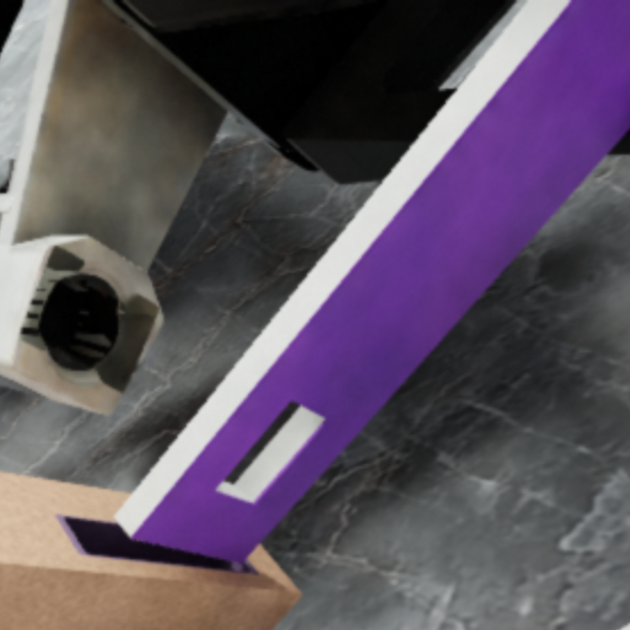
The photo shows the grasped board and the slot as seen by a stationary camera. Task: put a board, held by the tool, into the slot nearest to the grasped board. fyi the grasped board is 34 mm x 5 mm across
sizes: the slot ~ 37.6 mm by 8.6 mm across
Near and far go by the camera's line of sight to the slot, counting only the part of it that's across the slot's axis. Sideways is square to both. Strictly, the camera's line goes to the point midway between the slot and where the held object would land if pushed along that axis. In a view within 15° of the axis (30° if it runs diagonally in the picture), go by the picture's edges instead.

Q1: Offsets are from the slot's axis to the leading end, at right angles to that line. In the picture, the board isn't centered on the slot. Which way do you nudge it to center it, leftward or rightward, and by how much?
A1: Leftward, 2.2 mm
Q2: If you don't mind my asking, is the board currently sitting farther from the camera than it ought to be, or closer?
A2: closer
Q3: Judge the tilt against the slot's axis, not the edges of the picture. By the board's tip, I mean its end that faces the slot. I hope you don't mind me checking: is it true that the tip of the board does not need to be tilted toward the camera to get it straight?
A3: Yes
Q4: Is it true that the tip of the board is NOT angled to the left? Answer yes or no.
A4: no
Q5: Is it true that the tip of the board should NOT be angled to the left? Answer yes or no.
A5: yes
